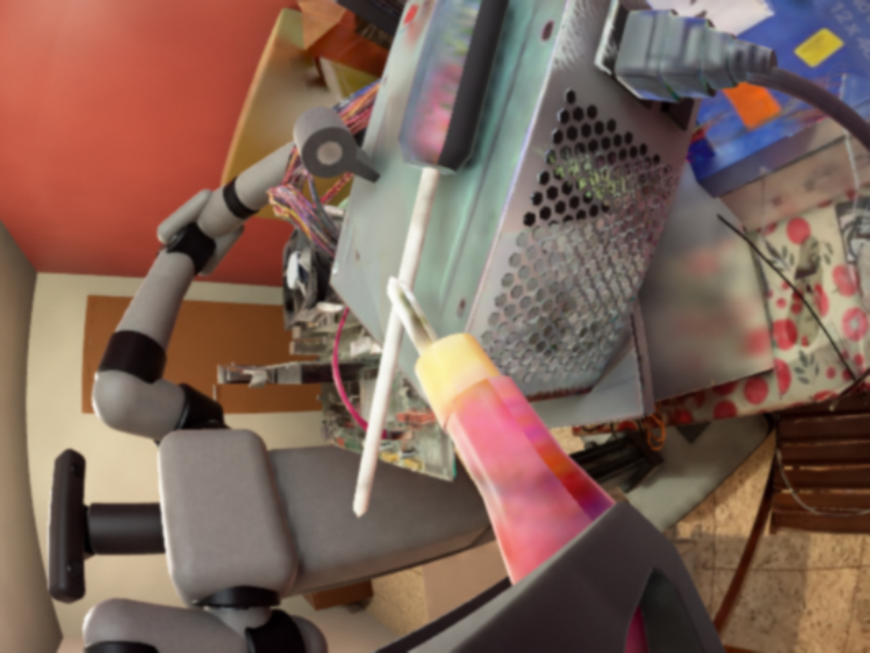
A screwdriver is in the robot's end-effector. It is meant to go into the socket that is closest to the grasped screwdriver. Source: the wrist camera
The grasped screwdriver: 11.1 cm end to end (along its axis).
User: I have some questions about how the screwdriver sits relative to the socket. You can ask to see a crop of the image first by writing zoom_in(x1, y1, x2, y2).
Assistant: zoom_in(250, 130, 580, 460)
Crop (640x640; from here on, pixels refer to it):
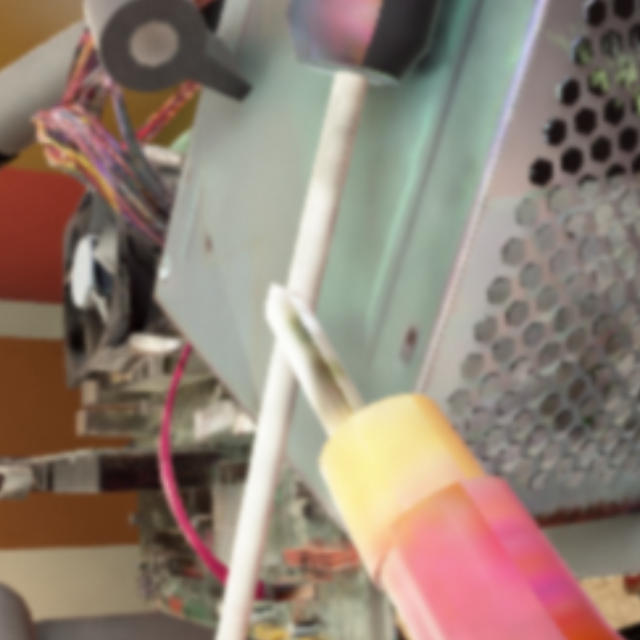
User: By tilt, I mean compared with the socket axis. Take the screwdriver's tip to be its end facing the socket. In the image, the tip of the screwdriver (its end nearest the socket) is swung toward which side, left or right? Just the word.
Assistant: left
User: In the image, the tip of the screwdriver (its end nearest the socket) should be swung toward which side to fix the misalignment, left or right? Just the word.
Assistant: right
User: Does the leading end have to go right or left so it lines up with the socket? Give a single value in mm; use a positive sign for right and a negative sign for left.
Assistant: -0.3
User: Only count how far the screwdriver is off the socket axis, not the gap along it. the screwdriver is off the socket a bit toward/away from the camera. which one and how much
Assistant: away, 6.4 mm
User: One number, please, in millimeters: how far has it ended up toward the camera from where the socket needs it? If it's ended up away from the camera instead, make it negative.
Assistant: -6.4 mm
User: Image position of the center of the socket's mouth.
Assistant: (153, 44)
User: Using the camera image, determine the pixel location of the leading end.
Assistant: (271, 283)
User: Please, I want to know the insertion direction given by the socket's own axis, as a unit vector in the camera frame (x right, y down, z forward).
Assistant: [-0.38, -0.71, 0.59]
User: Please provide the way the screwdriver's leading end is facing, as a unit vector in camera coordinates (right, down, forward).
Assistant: [-0.42, -0.70, 0.58]
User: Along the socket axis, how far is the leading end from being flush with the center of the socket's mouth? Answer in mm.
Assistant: 69.7 mm
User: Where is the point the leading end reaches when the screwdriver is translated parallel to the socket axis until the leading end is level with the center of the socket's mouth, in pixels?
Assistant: (167, 68)
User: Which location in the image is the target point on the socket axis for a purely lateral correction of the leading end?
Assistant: (254, 253)
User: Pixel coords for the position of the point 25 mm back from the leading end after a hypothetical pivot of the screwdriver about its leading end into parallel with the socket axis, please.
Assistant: (338, 418)
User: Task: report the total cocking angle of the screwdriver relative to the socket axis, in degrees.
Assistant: 2
